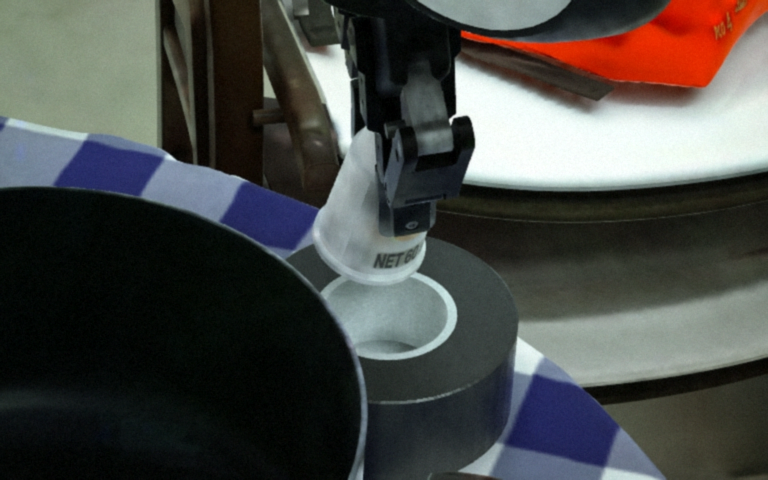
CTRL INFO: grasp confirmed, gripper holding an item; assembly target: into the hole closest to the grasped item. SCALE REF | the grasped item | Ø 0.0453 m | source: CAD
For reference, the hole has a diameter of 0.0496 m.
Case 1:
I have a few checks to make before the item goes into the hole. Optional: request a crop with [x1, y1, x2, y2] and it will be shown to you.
[230, 160, 540, 470]
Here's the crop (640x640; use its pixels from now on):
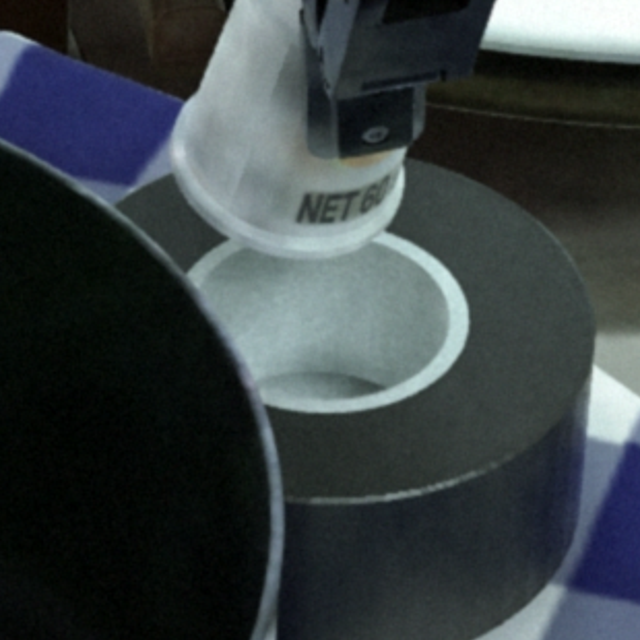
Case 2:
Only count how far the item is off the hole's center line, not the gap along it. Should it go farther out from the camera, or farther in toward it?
Farther in toward the camera, 9.0 mm.
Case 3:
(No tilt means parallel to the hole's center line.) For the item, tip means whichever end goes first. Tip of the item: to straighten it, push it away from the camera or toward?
Toward
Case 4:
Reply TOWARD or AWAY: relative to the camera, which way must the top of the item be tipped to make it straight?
AWAY
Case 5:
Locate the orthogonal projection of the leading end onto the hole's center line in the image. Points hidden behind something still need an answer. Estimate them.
[326, 200]
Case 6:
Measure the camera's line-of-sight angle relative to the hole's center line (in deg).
50°
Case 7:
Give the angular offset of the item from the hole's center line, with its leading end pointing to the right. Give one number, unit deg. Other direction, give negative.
-12
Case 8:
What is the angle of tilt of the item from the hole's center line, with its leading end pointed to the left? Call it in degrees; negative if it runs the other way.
12
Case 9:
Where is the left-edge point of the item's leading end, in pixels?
[169, 148]
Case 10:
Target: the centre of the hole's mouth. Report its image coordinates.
[321, 314]
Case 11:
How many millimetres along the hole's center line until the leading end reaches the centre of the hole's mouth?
28.2 mm
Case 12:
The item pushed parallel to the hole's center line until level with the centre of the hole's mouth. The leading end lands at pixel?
[281, 282]
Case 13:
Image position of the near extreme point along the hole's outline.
[318, 399]
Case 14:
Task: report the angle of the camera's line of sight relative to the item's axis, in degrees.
43°
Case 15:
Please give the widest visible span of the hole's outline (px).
257 px
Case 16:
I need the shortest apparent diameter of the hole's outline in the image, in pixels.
166 px
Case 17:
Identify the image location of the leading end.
[285, 169]
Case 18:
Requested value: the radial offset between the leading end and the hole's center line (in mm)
12.0 mm
